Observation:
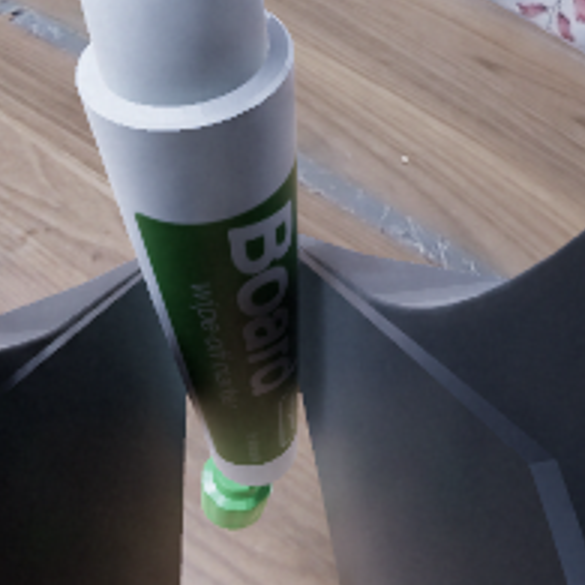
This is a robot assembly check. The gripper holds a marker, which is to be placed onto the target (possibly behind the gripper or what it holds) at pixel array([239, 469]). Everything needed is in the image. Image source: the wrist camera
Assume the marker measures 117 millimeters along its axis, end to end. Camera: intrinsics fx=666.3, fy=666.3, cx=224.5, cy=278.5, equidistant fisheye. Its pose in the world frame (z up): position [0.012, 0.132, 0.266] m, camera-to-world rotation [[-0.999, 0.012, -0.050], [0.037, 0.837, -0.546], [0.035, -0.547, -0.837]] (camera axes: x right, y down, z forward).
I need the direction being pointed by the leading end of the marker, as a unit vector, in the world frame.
[-0.13, 0.01, -0.99]
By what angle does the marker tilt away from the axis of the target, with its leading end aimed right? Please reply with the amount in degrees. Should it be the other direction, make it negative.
8
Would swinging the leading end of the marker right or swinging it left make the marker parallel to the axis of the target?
left
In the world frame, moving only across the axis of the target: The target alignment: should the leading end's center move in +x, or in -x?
+x
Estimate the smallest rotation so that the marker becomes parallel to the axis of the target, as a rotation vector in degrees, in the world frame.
[-1, -8, 0]
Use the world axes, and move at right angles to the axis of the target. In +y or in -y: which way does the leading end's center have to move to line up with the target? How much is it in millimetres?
-y, 1.3 mm
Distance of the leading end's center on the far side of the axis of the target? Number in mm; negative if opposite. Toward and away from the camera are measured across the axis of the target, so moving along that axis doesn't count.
-0.8
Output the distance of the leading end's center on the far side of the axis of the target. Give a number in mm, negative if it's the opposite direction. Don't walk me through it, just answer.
-0.8
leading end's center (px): (254, 445)
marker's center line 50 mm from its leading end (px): (231, 319)
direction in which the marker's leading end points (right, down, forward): [0.10, 0.55, 0.83]
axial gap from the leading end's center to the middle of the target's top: 20.5 mm
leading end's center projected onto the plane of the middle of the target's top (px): (247, 474)
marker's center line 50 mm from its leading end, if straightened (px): (282, 321)
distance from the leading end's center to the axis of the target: 2.3 mm
